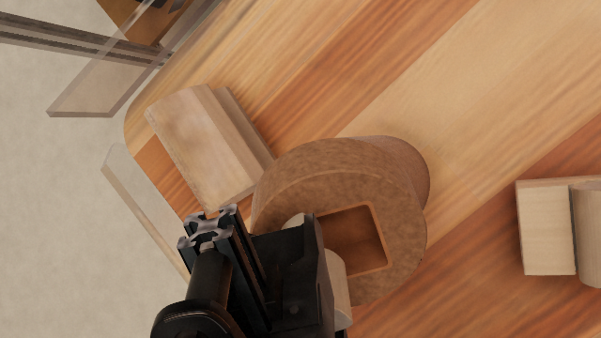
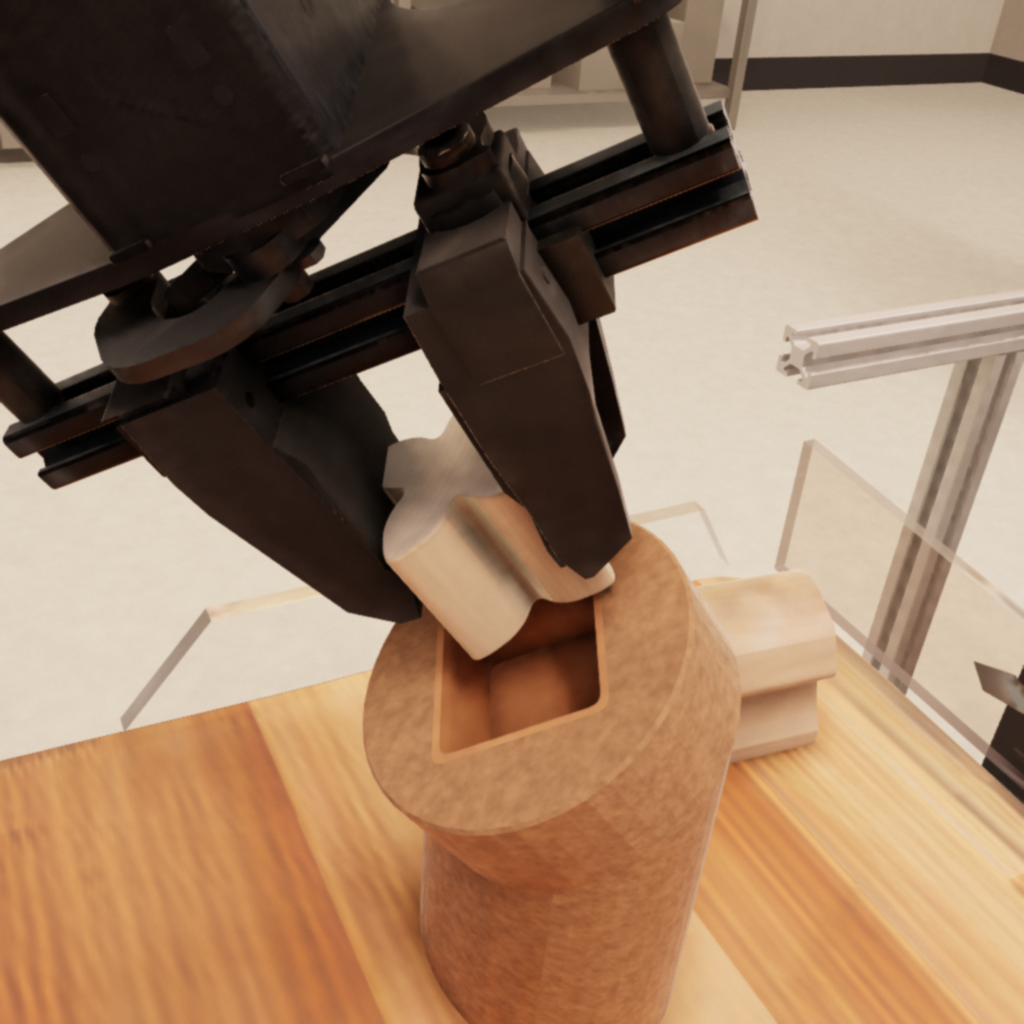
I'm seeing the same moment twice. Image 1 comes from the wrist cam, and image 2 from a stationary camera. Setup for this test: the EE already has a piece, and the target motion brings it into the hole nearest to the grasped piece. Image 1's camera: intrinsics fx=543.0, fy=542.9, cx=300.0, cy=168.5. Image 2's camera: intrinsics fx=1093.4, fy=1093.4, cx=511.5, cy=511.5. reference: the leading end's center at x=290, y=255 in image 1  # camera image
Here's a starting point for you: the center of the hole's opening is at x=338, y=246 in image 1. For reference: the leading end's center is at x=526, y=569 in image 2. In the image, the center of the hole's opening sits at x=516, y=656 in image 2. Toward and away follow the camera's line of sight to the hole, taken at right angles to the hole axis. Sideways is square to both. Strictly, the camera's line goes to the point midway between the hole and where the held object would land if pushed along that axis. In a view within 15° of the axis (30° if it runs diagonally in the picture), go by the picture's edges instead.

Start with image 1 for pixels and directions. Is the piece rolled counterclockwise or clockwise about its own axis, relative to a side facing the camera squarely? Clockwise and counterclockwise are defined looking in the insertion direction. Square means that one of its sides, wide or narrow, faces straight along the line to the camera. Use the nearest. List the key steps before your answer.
Across its leading end, its midline runs from x=258, y=272 to x=325, y=237
Square to the camera, that would run from x=250, y=255 to x=331, y=254
So it's rolled about 33° counterclockwise
Final answer: counterclockwise
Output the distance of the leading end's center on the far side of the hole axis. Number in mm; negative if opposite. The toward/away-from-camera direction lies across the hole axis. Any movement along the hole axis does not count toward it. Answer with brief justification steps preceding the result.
Image 1: leading end at x=290, y=255, hole at x=338, y=246
Image 2: leading end at x=526, y=569, hole at x=516, y=656
Let g be the gap along the axis, d the offset away from image 1's camera, and s the offset to the right in image 1
s ≈ -14.5 mm
In image 1 it looks 0.7 mm out along the axis: 0.65 g + 0.76 d + 0.05 s = 0.7
In image 2 it looks 9.8 mm across the axis (right is positive): -0.71 d - 0.71 s = 9.8
Solving: g = 1.4 mm, d = 0.7 mm
Final answer: 0.7
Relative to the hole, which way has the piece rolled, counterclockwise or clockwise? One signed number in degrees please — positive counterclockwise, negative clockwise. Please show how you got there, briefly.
Across its leading end, its midline runs from x=258, y=272 to x=325, y=237
Matched to the hole, that would run from x=253, y=265 to x=329, y=244
So it's rolled about 14° counterclockwise
Final answer: 14
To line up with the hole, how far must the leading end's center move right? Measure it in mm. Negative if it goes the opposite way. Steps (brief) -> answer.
Leading end at x=290, y=255, hole at x=338, y=246
Gap along the axis ≈ 1.7 mm
Pushed straight in, it lands at x=290, y=251
Its miss has a component of 48.0 px left
Scale that way ≈ 3.32 px/mm
Offset = 48.0 / 3.32 = 14.5 mm
Final answer: 14.5
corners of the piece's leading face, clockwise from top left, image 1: x=233, y=246, x=302, y=208, x=346, y=263, x=280, y=296
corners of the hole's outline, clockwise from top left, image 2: x=442, y=617, x=589, y=562, x=604, y=702, x=439, y=756
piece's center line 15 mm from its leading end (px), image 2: x=479, y=507
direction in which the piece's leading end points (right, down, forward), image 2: [0.46, 0.62, 0.63]
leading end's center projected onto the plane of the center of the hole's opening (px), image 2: x=531, y=575
